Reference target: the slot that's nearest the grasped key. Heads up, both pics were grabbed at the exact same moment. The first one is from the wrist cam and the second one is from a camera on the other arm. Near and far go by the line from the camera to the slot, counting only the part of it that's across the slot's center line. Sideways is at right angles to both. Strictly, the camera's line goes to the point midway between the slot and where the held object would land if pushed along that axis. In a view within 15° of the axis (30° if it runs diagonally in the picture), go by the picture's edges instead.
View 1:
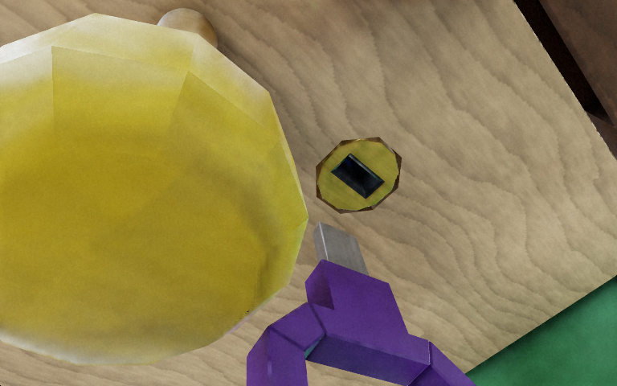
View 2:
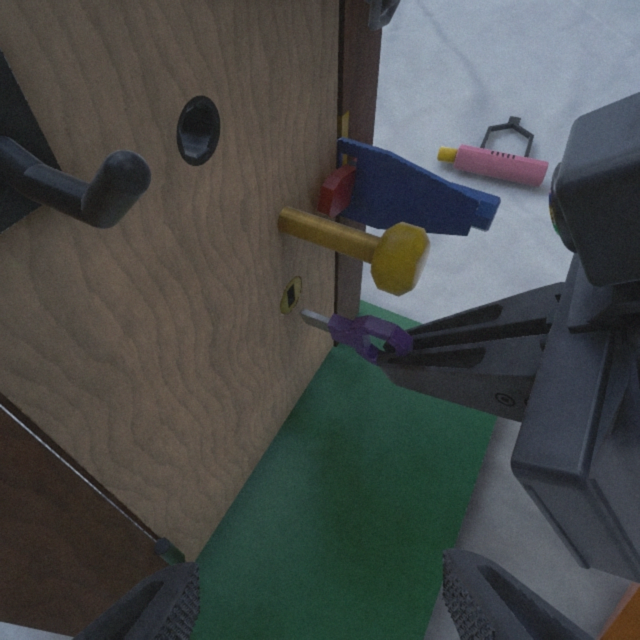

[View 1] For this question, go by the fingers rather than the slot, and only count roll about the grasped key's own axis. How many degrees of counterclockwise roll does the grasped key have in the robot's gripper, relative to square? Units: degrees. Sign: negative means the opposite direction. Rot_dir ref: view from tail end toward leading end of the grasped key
11

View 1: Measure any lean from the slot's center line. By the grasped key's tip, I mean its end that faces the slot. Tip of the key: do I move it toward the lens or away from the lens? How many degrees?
Toward the lens, 4°

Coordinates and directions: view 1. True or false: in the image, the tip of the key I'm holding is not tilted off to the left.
True

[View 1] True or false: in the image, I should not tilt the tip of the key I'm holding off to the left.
False

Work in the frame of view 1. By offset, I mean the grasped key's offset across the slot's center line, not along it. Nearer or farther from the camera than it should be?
farther

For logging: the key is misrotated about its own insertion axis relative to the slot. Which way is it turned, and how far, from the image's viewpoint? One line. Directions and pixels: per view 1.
counterclockwise 15 degrees

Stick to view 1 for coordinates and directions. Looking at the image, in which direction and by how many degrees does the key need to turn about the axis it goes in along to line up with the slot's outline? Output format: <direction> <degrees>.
clockwise 15
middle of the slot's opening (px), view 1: (357,177)
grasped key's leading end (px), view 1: (332,229)
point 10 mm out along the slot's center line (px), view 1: (371,204)
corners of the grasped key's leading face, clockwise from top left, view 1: (318,217), (352,231), (346,240), (312,226)
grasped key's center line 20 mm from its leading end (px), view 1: (353,303)
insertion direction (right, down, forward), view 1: [-0.17, -0.57, 0.81]
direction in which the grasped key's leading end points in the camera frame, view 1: [-0.12, -0.53, 0.84]
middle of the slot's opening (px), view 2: (291,295)
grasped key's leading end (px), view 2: (301,314)
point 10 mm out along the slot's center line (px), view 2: (310,304)
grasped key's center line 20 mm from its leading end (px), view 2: (342,330)
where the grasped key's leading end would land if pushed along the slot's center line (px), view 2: (280,305)
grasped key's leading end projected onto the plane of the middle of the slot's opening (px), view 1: (322,198)
